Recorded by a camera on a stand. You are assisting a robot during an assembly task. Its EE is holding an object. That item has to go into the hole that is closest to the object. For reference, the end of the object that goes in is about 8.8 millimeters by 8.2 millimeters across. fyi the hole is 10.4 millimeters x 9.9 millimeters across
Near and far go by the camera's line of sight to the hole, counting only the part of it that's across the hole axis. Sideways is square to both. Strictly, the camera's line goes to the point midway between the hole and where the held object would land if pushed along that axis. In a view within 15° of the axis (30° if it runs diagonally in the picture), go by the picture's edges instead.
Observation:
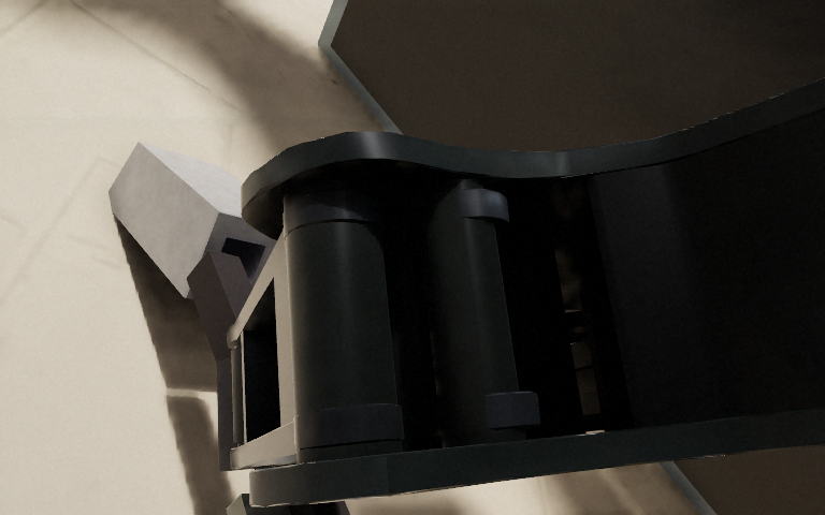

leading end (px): (212, 267)
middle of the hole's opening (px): (238, 263)
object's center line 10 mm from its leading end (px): (226, 302)
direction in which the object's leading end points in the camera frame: [-0.43, -0.70, 0.57]
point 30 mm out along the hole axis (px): (305, 327)
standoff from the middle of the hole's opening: 2.7 mm
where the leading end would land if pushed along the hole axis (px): (207, 261)
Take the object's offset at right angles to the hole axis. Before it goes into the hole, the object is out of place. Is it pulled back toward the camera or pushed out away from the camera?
Pulled back
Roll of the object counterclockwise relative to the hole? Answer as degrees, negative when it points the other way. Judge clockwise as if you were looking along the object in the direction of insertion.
-4
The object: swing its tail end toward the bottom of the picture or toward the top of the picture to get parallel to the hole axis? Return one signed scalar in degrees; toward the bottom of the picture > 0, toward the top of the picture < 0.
-17
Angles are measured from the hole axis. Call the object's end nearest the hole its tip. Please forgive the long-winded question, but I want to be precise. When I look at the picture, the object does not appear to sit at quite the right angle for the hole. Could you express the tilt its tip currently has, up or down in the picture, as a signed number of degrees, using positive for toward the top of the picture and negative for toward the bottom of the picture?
+17°
